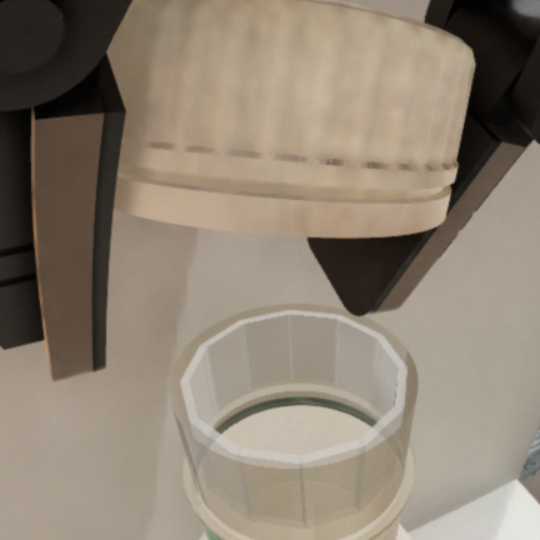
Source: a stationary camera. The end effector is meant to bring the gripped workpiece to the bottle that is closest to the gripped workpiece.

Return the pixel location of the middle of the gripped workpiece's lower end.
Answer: (267, 181)

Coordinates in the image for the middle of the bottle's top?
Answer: (293, 373)

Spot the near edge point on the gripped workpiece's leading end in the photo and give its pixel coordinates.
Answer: (268, 237)

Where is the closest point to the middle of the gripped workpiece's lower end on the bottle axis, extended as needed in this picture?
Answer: (288, 172)

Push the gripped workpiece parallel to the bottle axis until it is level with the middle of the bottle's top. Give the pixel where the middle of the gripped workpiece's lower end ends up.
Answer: (278, 388)

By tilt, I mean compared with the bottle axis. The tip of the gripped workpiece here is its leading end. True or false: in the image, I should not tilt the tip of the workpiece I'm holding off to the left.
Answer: True

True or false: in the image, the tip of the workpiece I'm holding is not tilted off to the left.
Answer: False

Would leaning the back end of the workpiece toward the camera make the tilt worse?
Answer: No

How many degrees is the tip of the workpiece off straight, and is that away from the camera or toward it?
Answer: 7°, toward the camera

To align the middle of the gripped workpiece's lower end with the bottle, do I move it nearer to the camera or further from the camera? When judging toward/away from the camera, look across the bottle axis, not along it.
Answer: Further

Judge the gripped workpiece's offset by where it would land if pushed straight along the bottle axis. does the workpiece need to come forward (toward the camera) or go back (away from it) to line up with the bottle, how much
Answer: back, 3.2 mm

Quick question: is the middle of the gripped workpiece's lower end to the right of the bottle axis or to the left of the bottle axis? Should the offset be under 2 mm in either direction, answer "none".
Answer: Left

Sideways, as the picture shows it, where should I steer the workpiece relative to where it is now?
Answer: Further right
